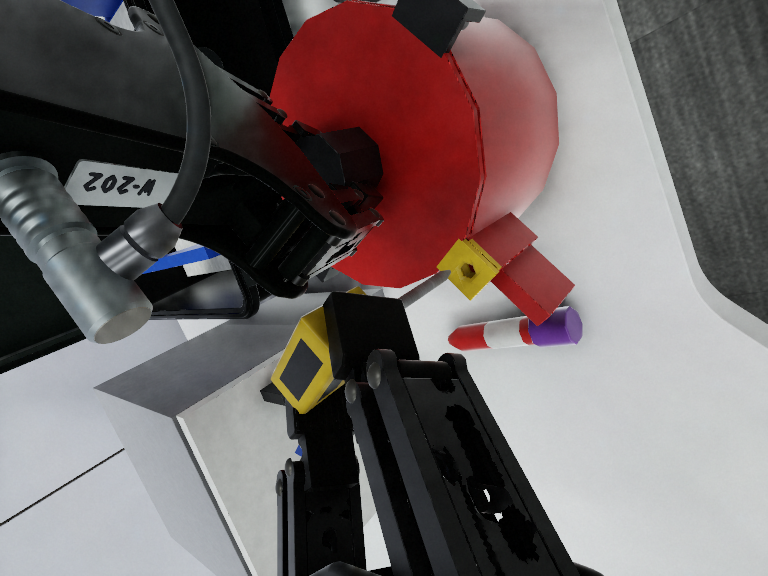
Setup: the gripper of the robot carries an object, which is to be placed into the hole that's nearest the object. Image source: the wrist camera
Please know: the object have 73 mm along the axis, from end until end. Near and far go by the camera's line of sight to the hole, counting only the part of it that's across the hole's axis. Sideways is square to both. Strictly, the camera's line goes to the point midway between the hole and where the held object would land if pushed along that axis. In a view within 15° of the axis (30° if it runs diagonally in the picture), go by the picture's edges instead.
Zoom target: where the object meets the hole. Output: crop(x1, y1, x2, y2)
crop(360, 210, 480, 330)
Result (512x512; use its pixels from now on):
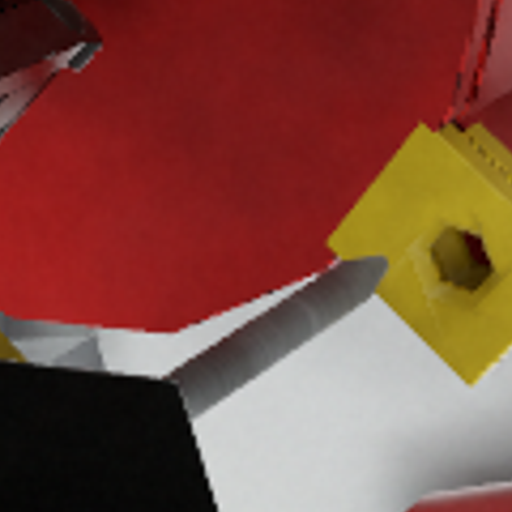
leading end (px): (382, 262)
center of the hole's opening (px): (453, 264)
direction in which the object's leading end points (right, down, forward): [0.61, -0.36, 0.71]
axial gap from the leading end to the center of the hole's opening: 14.3 mm
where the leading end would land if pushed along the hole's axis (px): (463, 206)

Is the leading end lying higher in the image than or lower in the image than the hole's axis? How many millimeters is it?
higher, 3.8 mm

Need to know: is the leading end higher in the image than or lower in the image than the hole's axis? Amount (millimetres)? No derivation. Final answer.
higher, 3.8 mm

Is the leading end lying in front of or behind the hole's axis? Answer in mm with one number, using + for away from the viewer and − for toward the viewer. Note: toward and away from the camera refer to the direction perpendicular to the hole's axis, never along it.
-4.6

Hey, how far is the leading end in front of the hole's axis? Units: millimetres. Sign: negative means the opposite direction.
4.6
